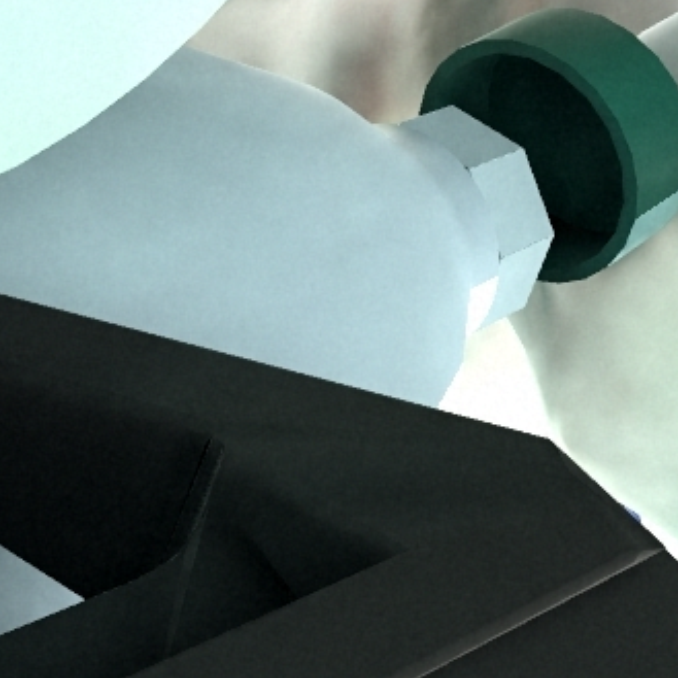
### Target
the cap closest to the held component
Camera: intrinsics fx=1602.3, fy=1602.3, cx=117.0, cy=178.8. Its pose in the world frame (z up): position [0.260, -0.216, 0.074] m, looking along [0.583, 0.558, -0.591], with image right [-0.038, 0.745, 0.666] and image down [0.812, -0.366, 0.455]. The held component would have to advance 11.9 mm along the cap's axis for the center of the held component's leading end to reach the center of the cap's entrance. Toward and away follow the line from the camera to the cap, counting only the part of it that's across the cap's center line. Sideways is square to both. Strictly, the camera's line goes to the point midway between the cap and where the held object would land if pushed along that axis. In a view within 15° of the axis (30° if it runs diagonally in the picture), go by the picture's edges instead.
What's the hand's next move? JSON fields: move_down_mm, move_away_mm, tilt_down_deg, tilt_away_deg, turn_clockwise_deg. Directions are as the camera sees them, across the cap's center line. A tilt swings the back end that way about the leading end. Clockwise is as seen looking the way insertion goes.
{"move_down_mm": -1.3, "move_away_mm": -3.2, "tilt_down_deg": 5, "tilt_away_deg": 7, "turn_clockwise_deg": 0}

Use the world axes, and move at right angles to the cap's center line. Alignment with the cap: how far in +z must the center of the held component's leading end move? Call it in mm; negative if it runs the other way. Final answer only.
1

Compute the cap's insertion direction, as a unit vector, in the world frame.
[0.00, 1.00, 0.00]

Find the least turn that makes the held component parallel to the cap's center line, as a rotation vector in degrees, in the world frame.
[0, 0, 9]

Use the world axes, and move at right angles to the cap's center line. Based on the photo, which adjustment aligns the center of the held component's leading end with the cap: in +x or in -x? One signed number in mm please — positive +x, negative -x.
-3

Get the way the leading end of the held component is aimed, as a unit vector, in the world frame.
[0.16, 0.99, 0.00]
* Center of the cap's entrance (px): (521, 163)
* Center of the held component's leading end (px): (454, 215)
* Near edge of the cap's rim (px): (600, 115)
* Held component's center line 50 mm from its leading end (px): (179, 330)
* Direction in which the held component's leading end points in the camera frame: [0.73, -0.23, 0.65]
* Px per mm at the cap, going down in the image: 7.7
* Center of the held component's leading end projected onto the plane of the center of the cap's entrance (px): (511, 181)
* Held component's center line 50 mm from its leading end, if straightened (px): (170, 387)
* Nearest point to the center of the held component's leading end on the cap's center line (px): (464, 197)
